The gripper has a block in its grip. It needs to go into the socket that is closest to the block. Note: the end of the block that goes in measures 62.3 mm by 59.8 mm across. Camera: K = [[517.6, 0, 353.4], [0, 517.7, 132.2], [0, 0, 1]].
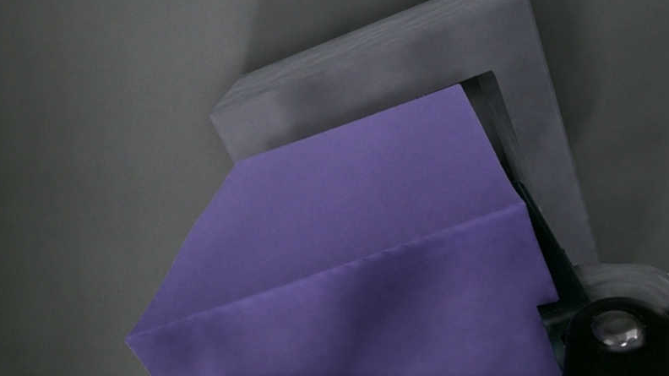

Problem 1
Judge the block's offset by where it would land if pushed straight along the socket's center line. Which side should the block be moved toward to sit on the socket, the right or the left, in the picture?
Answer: right

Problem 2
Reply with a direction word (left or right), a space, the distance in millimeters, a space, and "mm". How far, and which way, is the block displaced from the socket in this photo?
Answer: left 13 mm

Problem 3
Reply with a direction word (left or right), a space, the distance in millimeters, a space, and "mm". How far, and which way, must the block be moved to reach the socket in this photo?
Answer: right 13 mm

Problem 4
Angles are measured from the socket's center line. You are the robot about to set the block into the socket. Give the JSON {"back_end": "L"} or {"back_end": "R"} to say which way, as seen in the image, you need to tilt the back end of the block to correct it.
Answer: {"back_end": "R"}

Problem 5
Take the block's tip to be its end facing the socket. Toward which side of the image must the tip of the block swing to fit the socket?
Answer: Left

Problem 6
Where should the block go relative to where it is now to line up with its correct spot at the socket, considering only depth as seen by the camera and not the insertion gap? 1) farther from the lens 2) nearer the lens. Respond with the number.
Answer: 1
